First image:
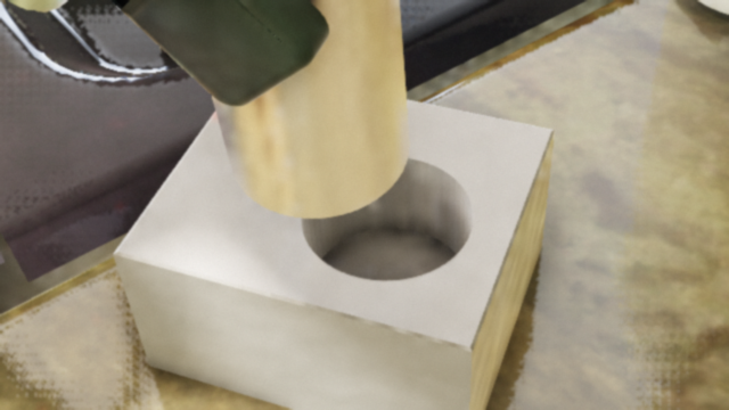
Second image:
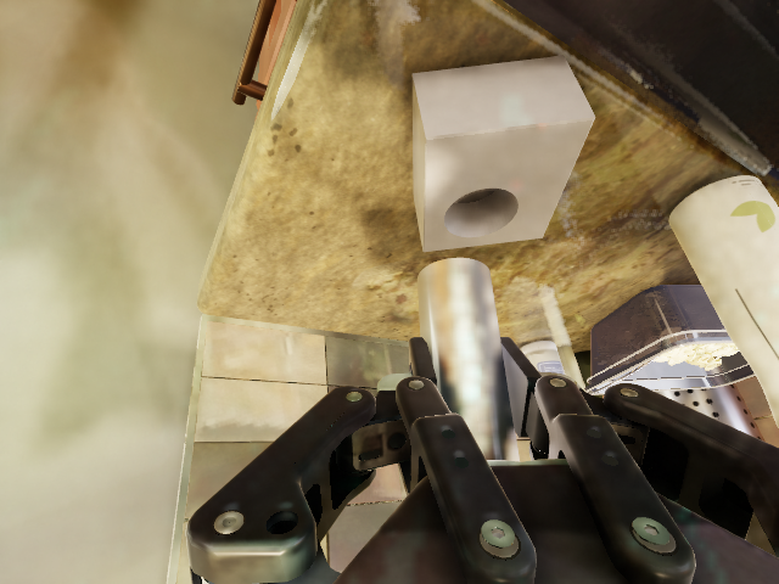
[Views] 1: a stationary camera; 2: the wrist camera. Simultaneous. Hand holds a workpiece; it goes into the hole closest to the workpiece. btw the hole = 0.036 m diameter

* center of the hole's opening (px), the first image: (387, 215)
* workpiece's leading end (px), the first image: (319, 150)
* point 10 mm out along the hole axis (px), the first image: (385, 181)
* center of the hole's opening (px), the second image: (480, 214)
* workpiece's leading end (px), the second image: (453, 276)
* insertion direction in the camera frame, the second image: [-0.10, -0.87, 0.49]
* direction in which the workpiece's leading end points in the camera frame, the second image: [-0.02, -0.88, 0.48]
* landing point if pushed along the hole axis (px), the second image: (440, 214)
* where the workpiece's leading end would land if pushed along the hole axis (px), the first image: (333, 279)
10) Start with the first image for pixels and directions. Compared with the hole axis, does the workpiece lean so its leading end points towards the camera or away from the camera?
away
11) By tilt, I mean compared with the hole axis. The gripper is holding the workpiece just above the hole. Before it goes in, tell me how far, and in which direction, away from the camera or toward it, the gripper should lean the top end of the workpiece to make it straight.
5 degrees, away from the camera
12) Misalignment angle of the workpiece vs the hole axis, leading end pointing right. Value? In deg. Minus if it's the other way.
2
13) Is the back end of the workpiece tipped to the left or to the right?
left
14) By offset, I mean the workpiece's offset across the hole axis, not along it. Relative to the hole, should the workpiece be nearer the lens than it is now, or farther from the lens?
Farther
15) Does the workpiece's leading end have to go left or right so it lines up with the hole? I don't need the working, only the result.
right
